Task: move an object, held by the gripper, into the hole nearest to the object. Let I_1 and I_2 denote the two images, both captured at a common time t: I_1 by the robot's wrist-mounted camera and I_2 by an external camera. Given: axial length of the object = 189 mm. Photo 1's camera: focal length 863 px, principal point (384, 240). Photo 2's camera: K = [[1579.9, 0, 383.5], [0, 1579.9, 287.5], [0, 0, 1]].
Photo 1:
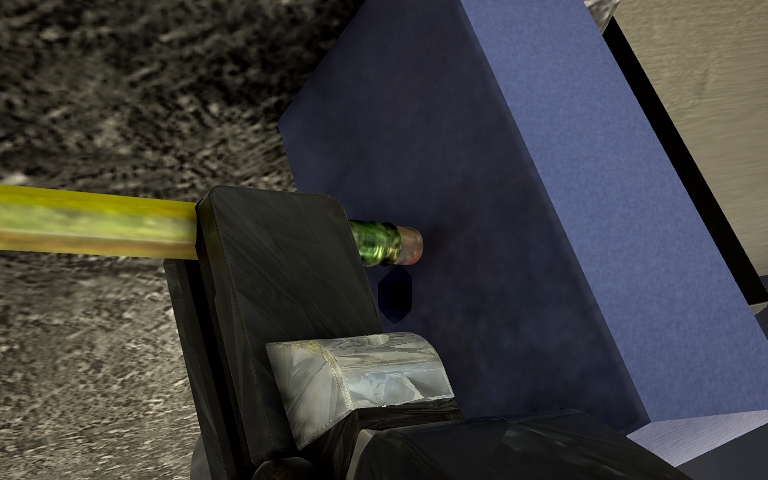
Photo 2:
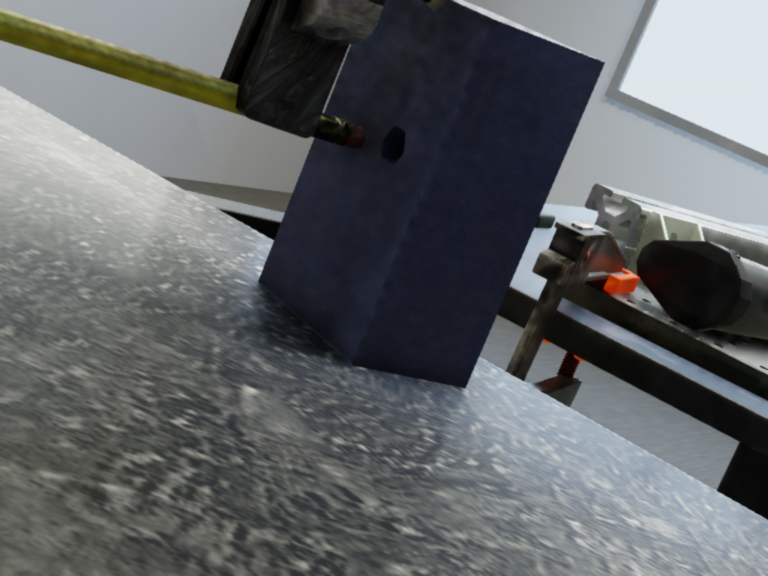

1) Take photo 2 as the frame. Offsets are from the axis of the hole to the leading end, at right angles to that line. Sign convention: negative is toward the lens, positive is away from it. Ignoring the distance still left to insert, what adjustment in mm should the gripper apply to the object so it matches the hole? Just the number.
-11
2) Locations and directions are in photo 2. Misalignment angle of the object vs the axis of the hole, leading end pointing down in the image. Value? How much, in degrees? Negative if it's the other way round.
0
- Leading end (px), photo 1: (413, 246)
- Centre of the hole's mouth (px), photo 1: (394, 292)
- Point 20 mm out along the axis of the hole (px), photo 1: (296, 289)
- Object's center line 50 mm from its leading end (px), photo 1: (119, 225)
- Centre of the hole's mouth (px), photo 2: (393, 146)
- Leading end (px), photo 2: (359, 139)
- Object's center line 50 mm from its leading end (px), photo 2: (196, 87)
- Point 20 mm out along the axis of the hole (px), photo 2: (330, 127)
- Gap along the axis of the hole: 3 mm
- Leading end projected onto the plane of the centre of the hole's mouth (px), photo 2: (368, 141)
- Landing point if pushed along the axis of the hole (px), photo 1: (426, 247)
